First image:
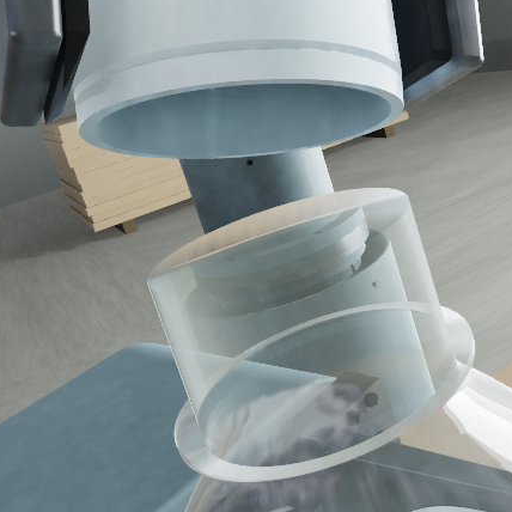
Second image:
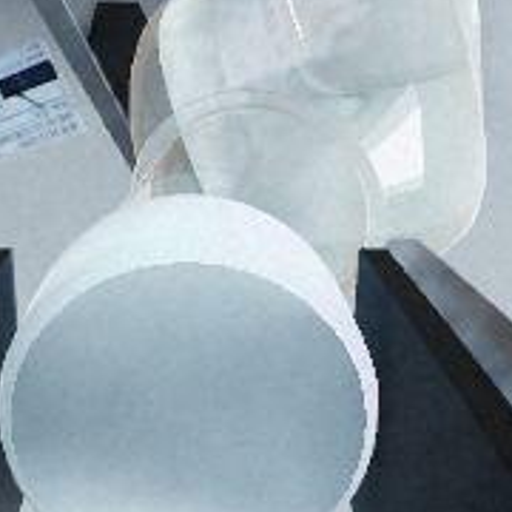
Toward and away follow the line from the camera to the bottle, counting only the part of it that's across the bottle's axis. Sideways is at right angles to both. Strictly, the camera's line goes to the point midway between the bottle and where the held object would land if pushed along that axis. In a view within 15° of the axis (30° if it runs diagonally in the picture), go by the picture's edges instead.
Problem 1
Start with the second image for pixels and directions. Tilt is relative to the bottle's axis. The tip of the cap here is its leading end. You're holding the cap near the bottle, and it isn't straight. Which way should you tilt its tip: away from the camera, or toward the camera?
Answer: toward
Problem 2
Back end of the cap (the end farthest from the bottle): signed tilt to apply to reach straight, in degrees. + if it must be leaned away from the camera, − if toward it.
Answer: 21°
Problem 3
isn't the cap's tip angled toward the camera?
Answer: no
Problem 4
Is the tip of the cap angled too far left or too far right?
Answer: Too far left
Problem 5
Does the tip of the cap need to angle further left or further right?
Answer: Further right
